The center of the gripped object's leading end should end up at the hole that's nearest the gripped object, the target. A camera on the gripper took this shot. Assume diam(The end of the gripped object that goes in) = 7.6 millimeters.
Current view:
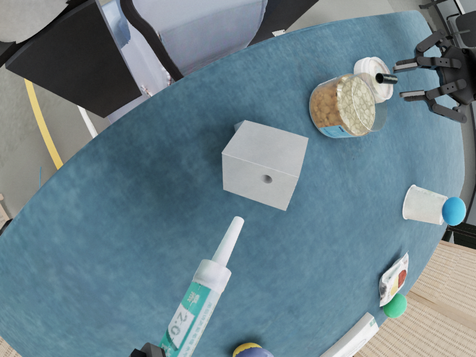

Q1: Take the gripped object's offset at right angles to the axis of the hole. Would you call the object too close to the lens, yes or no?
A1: Yes

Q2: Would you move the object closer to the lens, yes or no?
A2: No

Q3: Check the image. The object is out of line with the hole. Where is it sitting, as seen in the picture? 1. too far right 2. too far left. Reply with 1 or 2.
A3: 2

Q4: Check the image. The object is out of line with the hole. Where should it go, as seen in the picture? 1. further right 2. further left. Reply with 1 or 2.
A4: 1
